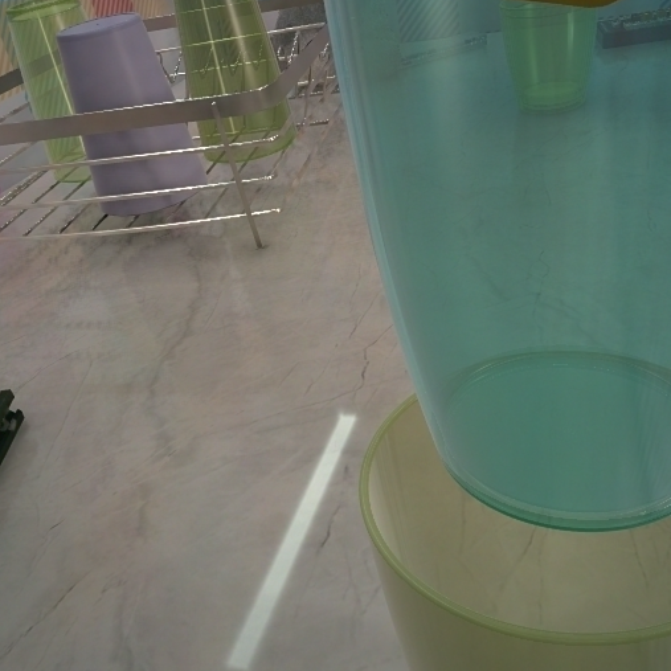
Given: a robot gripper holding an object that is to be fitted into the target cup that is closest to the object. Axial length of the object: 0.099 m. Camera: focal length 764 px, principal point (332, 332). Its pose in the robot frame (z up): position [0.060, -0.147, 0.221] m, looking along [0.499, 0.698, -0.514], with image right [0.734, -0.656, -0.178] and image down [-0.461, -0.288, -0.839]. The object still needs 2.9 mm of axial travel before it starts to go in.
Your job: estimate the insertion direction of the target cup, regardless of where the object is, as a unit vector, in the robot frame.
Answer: [0.00, 0.00, -1.00]

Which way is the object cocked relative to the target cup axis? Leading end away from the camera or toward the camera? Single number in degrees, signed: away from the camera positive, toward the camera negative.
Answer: -1

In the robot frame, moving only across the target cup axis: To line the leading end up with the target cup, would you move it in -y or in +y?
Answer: -y

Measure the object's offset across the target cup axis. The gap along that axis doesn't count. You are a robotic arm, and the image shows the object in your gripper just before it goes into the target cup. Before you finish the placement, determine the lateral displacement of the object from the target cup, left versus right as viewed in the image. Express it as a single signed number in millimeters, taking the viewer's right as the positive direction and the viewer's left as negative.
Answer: +2.0 mm

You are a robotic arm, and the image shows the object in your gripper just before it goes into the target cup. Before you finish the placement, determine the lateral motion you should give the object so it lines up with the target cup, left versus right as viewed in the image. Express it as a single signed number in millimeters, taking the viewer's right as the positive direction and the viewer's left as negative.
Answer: -2.0 mm

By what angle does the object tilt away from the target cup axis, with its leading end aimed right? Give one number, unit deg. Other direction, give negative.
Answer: -3

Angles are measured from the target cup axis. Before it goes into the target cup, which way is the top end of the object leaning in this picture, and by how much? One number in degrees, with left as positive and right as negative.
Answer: -3°

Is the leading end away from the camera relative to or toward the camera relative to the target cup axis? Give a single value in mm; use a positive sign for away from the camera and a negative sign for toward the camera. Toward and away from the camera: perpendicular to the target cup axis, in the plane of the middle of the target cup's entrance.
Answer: +4.5

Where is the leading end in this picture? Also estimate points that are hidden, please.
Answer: (569, 437)

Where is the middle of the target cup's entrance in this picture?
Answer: (559, 463)

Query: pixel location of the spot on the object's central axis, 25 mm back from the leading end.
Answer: (573, 329)

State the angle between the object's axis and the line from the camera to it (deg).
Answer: 51°

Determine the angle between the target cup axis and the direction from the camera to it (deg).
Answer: 48°

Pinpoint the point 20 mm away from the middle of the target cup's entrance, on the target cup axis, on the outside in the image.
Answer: (556, 381)

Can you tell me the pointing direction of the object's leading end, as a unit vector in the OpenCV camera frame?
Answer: [0.12, 0.85, 0.51]

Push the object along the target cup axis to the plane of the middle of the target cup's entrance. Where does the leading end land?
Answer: (569, 448)

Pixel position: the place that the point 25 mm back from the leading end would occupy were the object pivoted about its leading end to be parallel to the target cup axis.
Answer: (566, 331)
